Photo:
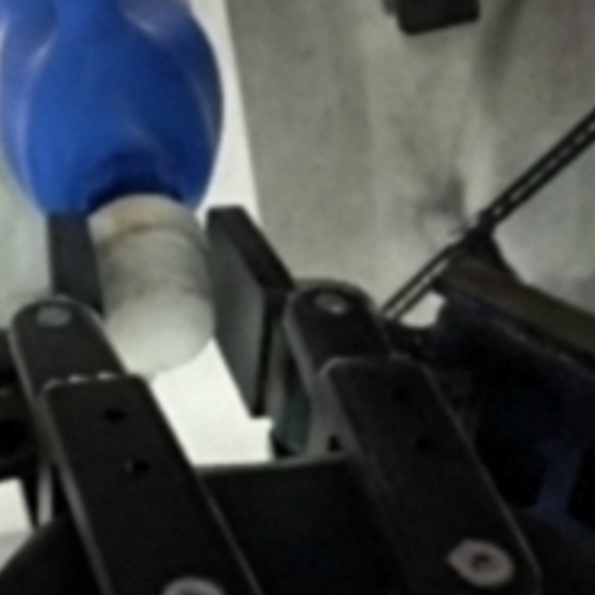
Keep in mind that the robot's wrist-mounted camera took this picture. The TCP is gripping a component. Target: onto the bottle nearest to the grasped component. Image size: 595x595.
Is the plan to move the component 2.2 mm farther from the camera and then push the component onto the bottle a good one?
No. That move goes the wrong way. Move the component 2.2 mm closer to the camera. Then push it straight on.
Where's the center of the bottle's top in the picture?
(133, 215)
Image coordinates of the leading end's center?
(140, 250)
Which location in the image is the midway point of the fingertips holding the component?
(143, 258)
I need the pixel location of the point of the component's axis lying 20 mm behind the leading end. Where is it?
(155, 318)
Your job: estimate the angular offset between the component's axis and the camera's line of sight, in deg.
36 degrees
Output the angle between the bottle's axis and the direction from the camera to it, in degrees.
34 degrees
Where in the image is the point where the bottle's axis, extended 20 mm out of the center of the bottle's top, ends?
(147, 278)
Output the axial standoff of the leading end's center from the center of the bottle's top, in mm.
8.4 mm
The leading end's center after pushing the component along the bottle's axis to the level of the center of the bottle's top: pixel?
(134, 225)
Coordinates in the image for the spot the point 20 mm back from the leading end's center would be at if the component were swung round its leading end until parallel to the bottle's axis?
(154, 318)
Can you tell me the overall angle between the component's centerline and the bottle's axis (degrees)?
1 degree
